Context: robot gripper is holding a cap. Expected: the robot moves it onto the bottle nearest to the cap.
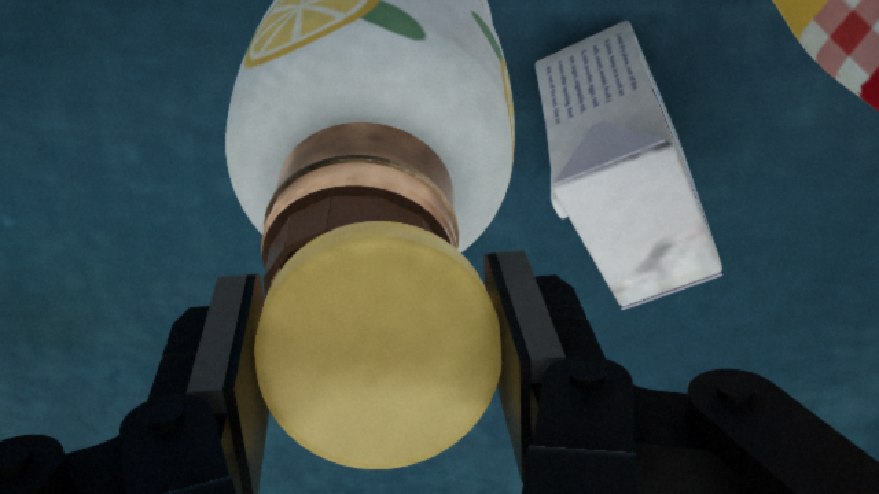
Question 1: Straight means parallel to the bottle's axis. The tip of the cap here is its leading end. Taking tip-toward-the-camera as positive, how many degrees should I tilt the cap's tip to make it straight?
25 degrees
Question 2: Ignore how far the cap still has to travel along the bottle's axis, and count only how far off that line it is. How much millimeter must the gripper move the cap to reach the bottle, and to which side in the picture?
4.7 mm to the left
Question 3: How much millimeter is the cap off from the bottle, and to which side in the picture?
4.7 mm to the right
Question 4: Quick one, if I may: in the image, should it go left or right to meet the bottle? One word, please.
left
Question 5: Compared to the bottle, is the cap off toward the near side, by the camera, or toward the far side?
Toward the near side, 5.1 mm.
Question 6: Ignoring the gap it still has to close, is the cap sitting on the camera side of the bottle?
Yes
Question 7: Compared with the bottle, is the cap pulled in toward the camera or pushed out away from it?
Pulled in
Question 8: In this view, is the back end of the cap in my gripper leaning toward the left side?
No
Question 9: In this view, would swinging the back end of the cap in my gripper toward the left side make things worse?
No
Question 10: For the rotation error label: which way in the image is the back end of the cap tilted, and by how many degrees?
Right, 3°
